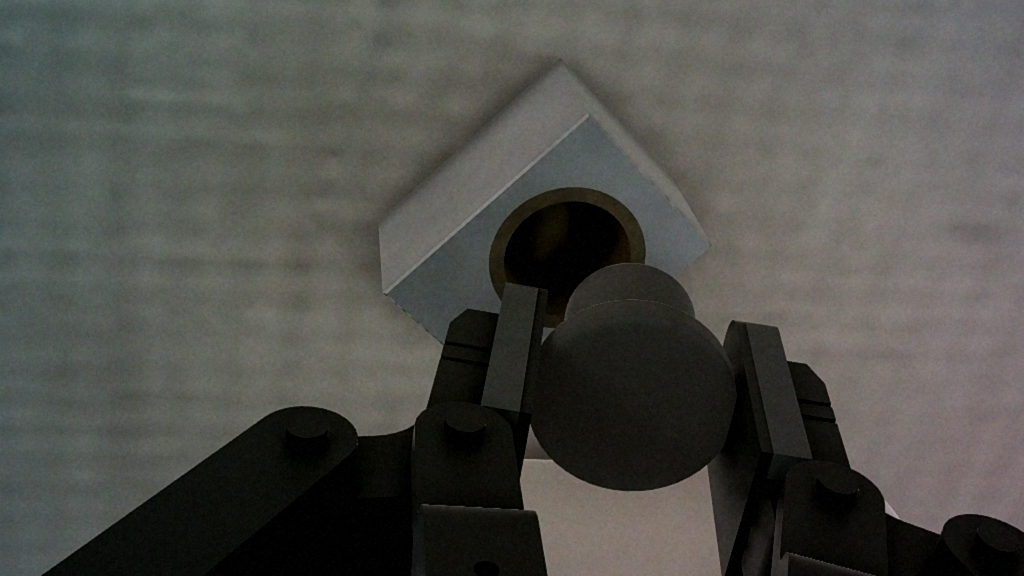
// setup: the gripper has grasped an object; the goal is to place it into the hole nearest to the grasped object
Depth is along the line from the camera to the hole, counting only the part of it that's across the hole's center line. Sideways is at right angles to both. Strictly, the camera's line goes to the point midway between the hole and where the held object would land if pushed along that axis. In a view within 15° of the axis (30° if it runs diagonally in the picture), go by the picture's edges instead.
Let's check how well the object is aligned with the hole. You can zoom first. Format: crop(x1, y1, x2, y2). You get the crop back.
crop(440, 110, 800, 470)
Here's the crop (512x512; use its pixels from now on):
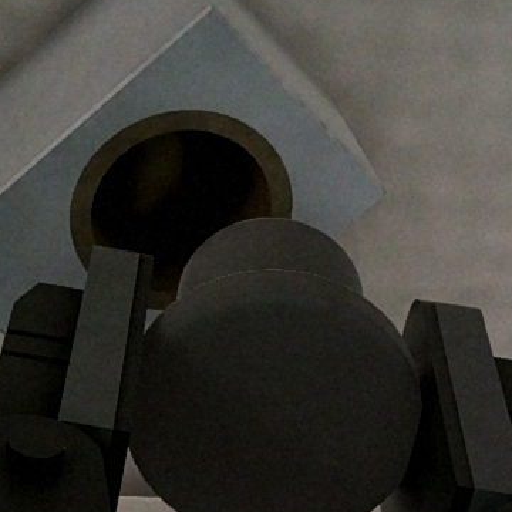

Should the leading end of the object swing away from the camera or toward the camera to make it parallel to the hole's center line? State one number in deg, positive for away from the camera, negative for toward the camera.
-5

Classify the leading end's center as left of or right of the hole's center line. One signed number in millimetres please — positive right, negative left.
+6.3

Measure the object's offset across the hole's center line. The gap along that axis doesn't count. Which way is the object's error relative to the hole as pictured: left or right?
Right

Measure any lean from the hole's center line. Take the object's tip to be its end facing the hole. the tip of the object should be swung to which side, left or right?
left

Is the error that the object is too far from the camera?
Yes

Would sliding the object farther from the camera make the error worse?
Yes
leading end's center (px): (269, 295)
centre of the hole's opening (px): (181, 213)
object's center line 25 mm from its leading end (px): (271, 411)
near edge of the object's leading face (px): (241, 216)
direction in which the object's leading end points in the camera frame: [0.08, -0.45, 0.89]
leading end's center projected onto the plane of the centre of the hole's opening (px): (235, 213)
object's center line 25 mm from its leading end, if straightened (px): (319, 415)
